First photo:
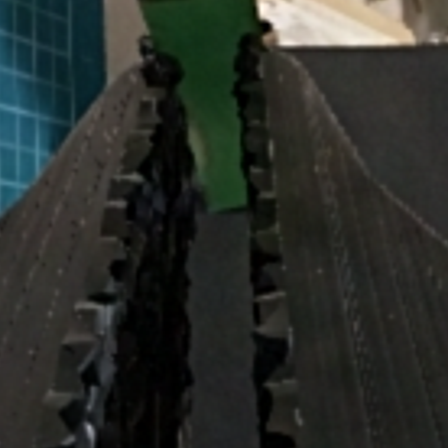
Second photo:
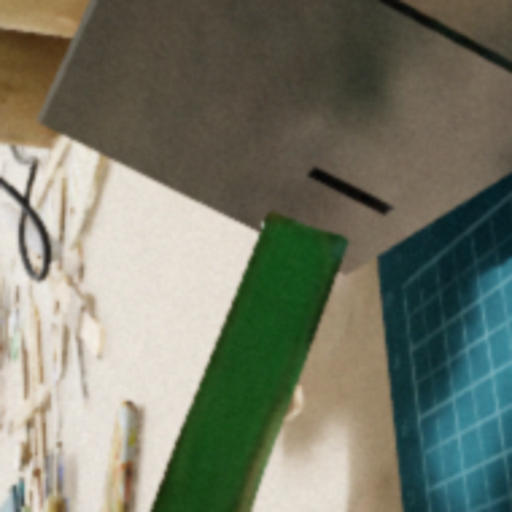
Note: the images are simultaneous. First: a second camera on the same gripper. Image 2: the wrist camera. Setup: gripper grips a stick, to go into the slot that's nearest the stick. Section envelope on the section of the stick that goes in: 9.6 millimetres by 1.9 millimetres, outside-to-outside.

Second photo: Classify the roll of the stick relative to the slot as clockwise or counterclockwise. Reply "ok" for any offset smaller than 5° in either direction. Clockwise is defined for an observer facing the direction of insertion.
counterclockwise
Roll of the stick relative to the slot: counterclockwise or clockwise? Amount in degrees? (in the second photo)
11° counterclockwise
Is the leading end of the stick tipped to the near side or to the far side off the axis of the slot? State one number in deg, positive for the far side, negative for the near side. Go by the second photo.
-1
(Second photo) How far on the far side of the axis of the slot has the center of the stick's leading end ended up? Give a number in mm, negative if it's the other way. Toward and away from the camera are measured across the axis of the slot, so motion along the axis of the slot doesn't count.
-2
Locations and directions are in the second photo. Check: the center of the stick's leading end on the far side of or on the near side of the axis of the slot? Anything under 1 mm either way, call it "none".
near side
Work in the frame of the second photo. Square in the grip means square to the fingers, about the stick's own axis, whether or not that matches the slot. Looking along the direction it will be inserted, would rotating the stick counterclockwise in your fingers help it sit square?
No
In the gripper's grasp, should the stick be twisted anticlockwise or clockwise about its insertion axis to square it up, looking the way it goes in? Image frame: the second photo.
Clockwise
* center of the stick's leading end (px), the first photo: (243, 199)
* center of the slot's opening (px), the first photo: (218, 202)
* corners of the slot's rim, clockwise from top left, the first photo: (178, 192), (258, 191), (258, 212), (178, 213)
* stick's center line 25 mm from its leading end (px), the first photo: (232, 140)
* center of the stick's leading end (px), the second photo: (308, 225)
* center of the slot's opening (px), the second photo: (350, 191)
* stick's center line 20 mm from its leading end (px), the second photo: (246, 391)
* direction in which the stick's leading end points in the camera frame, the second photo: [0.35, -0.85, 0.40]
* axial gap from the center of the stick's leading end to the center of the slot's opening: 7 mm
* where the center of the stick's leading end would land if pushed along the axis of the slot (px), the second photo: (327, 173)
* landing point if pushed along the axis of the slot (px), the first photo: (246, 212)
